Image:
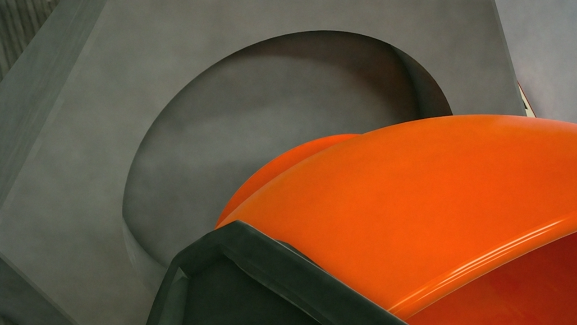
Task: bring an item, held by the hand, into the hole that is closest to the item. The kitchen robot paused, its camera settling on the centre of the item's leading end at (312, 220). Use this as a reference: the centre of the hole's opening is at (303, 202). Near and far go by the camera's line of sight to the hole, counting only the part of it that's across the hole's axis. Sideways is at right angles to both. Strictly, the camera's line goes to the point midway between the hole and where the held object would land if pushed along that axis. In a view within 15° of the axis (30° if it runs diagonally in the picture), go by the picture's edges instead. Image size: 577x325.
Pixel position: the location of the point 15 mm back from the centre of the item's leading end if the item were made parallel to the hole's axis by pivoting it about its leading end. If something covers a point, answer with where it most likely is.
(338, 260)

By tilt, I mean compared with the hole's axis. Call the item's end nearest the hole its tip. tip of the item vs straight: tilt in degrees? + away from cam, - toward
-13°

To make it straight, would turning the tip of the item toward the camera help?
No

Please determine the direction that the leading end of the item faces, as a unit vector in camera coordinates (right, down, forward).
[-0.41, -0.62, 0.67]

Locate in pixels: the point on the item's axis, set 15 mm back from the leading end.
(344, 269)

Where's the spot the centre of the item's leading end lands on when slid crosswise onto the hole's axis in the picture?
(324, 236)

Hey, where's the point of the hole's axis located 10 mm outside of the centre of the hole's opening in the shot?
(317, 224)

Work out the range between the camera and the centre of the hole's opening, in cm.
15.6 cm

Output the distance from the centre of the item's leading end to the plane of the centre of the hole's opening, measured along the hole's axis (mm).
14.8 mm

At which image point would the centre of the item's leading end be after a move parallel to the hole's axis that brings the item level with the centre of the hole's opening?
(291, 186)

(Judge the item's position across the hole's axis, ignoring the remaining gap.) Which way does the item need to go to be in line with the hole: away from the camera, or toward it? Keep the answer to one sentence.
It needs to go away from the camera.
